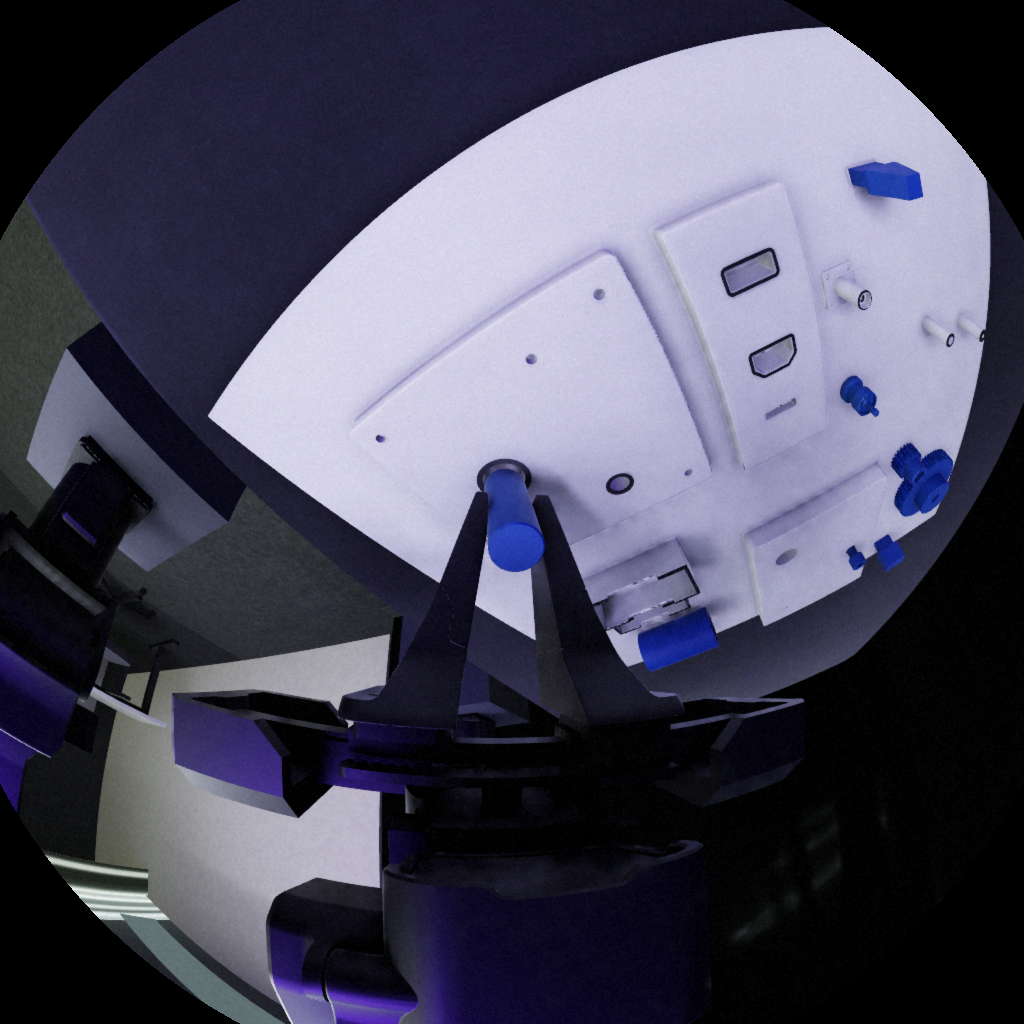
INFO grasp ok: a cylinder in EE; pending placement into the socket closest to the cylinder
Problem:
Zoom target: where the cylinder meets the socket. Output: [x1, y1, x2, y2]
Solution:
[410, 380, 650, 620]
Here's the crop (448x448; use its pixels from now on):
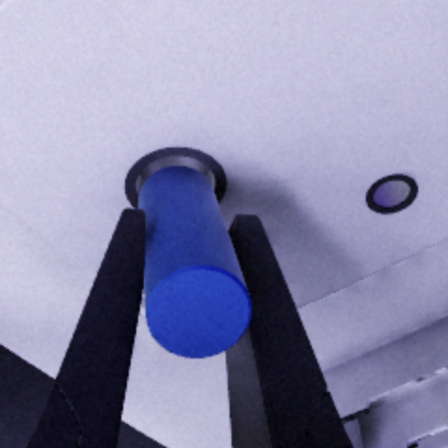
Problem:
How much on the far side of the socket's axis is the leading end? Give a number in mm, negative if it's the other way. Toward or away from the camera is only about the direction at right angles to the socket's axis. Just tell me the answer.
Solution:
+0.1
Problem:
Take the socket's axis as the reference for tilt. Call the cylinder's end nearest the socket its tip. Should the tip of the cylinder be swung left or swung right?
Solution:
It should be swung right.
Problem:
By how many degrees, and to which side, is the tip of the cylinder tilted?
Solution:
3° to the left
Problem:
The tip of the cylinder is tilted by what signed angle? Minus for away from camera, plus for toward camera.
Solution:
-23°
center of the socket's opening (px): [175, 186]
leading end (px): [176, 201]
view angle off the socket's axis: 43 degrees
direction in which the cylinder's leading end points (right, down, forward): [-0.09, -0.40, 0.91]
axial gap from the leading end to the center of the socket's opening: 4.5 mm
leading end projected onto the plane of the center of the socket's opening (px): [175, 186]
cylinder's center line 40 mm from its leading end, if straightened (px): [188, 359]
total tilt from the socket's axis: 23 degrees
